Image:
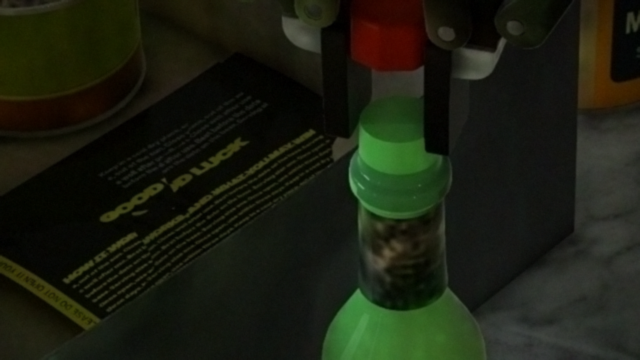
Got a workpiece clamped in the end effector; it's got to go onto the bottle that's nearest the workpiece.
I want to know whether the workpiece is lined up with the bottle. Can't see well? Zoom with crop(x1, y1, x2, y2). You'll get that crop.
crop(270, 0, 480, 210)
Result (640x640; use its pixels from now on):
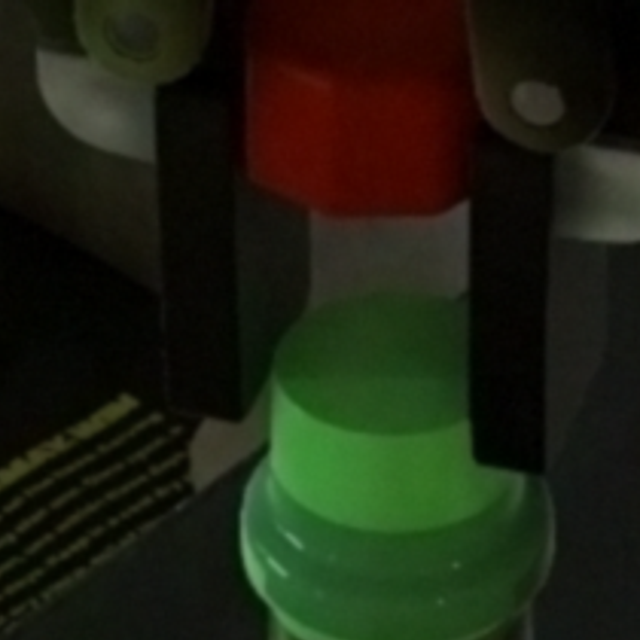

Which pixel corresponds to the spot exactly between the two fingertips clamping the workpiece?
(388, 378)

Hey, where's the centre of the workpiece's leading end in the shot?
(374, 150)

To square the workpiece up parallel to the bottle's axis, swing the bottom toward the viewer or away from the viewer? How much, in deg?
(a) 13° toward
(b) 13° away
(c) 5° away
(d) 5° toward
c

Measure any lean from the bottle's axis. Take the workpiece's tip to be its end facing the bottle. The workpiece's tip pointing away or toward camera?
toward

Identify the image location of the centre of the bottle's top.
(393, 361)

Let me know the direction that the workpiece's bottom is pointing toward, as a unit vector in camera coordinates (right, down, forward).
[0.00, 0.83, 0.55]

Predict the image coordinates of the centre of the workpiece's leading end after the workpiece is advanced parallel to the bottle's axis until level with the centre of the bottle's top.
(378, 344)

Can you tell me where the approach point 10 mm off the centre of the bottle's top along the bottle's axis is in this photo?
(391, 272)

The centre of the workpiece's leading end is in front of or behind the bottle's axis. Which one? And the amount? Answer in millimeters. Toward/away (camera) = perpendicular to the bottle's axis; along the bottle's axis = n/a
behind, 2.6 mm

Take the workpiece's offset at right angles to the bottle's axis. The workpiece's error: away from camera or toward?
Away from the camera.

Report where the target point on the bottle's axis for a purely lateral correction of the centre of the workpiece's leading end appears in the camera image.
(389, 167)

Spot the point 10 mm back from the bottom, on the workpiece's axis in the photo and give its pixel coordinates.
(376, 52)
